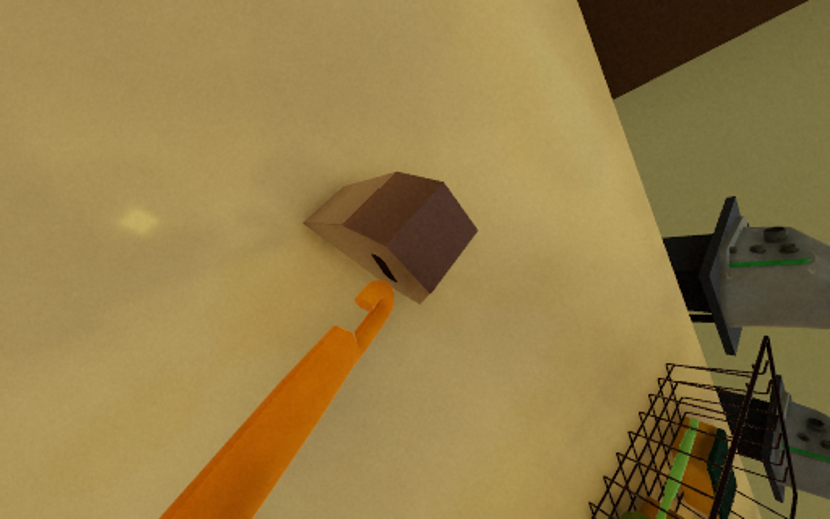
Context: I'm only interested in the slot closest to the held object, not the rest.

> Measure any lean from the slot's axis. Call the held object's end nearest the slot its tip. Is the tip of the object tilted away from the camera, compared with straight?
Yes
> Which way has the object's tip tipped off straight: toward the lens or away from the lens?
Away from the lens, by 23°.
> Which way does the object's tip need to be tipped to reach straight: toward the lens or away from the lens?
Toward the lens, by 23°.
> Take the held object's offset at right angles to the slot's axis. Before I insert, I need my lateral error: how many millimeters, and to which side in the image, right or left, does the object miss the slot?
6.0 mm, right
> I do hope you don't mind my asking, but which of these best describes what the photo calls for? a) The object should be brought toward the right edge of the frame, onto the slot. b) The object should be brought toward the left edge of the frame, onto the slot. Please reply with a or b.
b
